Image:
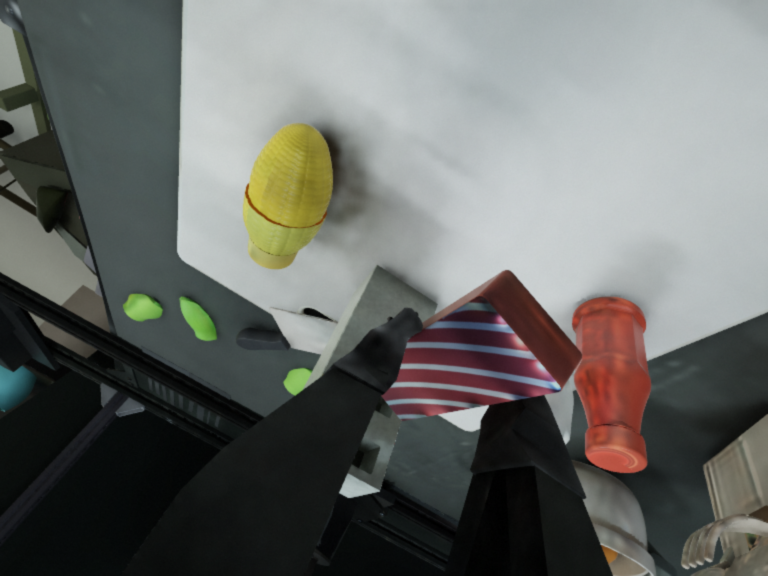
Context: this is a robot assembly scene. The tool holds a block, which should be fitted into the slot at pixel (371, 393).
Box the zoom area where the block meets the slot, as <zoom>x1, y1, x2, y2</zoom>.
<zoom>200, 100, 590, 490</zoom>
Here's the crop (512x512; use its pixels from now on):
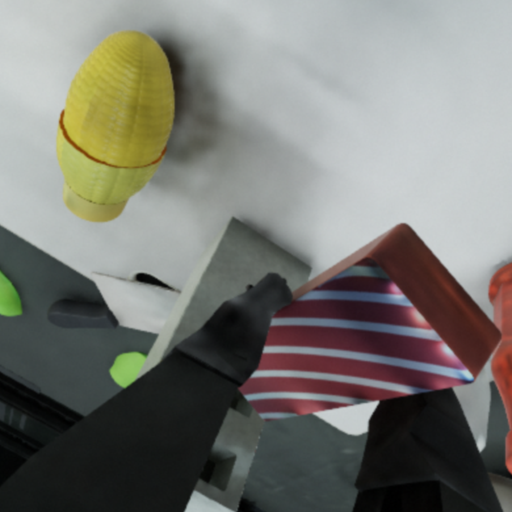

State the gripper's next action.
Tilt the block's tail end 5 deg to the right and 9 deg toward the top of the picture, pivoting on its leading end. Turn it 22 deg anticlockwise, as seen from its tail end. Move the block 9.1 mm to the right and 8.8 mm toward the top of the picture. Then push it straight in.

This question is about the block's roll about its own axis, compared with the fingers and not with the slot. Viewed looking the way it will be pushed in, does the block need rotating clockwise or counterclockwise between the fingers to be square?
counterclockwise

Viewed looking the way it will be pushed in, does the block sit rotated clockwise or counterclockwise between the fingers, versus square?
clockwise
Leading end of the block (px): x=249, y=374
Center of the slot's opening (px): x=224, y=385
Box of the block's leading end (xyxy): [207, 328, 290, 422]
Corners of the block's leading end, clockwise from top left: x=207, y=352, x=235, y=328, x=290, y=395, x=264, y=422
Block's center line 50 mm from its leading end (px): x=347, y=334
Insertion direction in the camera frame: [-0.46, 0.49, 0.74]
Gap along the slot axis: 36.0 mm
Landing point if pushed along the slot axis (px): x=199, y=406
